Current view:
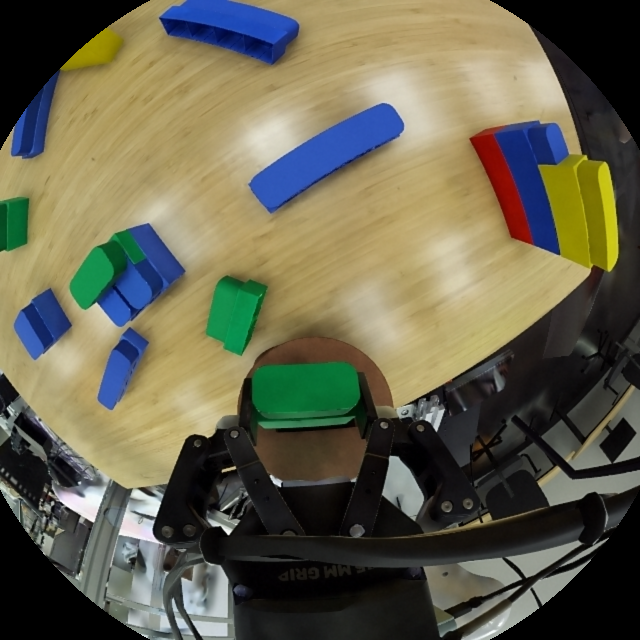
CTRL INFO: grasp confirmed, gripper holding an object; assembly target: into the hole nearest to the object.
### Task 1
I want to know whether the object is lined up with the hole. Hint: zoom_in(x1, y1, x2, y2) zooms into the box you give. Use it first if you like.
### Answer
zoom_in(230, 310, 430, 510)
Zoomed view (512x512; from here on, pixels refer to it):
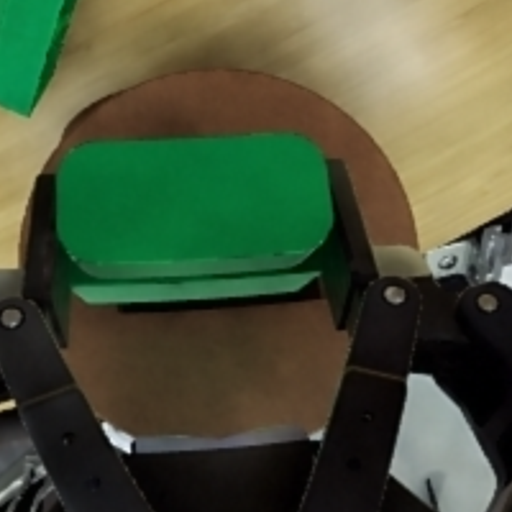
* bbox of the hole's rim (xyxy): [112, 193, 332, 313]
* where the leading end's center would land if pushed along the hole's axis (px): [189, 251]
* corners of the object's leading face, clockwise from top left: [84, 203], [286, 193], [298, 291], [86, 303]
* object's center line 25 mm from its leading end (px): [191, 230]
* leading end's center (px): [189, 248]
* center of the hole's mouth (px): [221, 254]
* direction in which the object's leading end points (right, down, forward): [-0.08, 0.52, 0.85]
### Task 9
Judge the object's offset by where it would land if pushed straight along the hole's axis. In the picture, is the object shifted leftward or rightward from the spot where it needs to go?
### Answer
It's shifted leftward.
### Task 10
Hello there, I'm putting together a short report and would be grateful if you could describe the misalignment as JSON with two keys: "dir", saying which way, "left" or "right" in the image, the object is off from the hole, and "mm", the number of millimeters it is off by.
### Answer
{"dir": "left", "mm": 9.8}
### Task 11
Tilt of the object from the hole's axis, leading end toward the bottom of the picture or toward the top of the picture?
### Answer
down
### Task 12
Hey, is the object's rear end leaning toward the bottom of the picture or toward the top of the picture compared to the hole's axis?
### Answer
up
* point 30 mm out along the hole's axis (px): [226, 239]
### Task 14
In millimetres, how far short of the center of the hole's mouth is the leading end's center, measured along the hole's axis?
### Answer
Hard to tell from nearly end-on: roughly 0 to 18 mm. A side view would help.
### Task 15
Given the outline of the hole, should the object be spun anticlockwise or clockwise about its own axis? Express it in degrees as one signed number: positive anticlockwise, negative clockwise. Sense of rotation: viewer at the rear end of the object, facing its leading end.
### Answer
0
